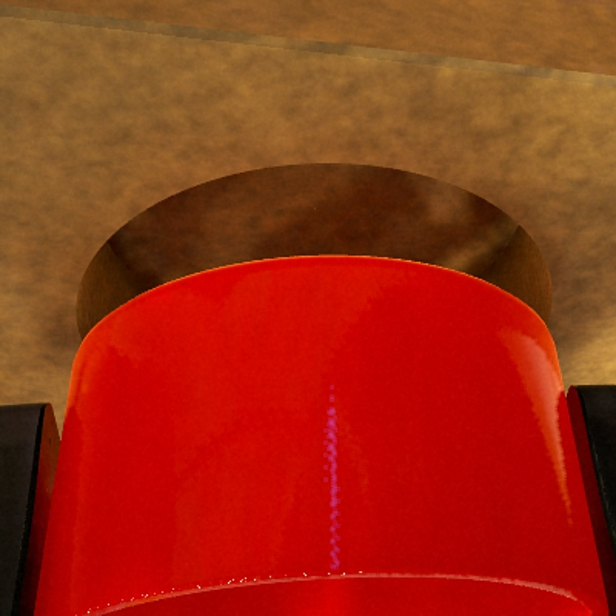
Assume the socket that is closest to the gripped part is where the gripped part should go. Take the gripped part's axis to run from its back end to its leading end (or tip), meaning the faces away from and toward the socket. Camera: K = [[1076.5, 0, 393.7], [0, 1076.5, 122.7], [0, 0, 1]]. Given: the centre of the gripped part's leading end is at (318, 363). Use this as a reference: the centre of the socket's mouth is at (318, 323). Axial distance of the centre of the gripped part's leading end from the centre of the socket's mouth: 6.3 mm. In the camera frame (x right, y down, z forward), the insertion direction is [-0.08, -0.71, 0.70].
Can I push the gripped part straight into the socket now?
No. Tilt the gripped part's back end 9° toward the camera, pivoting on its leading end. Then guide it straight in.
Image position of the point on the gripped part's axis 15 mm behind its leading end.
(321, 481)
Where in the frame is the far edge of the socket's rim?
(322, 440)
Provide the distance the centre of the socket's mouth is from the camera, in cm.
14.5 cm
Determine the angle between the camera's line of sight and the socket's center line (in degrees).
55
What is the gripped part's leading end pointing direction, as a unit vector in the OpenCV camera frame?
[-0.07, -0.81, 0.59]
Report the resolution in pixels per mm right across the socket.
7.6
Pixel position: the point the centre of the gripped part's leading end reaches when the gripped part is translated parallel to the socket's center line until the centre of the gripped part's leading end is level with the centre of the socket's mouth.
(316, 322)
